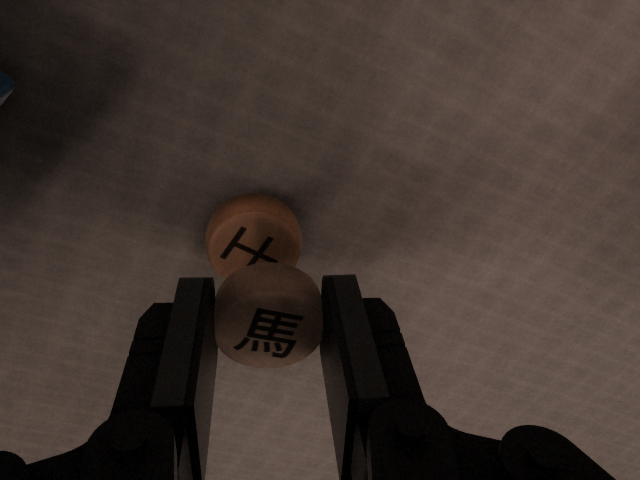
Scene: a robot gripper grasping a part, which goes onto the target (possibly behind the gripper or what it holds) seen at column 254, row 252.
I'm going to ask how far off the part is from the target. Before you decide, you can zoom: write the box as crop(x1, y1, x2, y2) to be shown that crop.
crop(140, 150, 340, 350)
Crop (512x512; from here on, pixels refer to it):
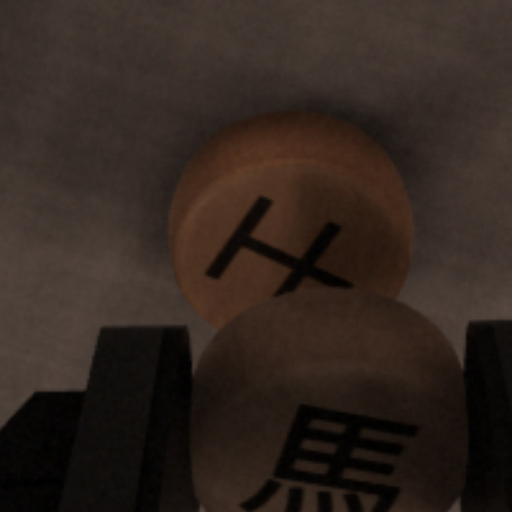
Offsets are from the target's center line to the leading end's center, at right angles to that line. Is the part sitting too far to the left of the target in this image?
No
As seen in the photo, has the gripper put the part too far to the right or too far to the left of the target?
It has put it too far to the right.
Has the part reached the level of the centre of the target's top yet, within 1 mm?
No
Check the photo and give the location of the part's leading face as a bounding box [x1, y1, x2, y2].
[192, 282, 463, 478]
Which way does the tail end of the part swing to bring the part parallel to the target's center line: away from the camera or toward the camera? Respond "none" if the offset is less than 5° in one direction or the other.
none
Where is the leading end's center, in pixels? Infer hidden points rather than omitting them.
(329, 385)
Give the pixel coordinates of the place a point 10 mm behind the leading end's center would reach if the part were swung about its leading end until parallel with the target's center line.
(332, 464)
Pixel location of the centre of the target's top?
(292, 263)
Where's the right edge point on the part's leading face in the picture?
(463, 381)
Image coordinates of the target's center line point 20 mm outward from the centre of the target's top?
(295, 397)
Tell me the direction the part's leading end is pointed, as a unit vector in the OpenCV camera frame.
[-0.09, -0.61, 0.79]
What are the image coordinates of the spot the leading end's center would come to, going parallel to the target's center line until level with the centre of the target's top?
(322, 257)
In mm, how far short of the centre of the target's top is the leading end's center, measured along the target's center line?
19.3 mm
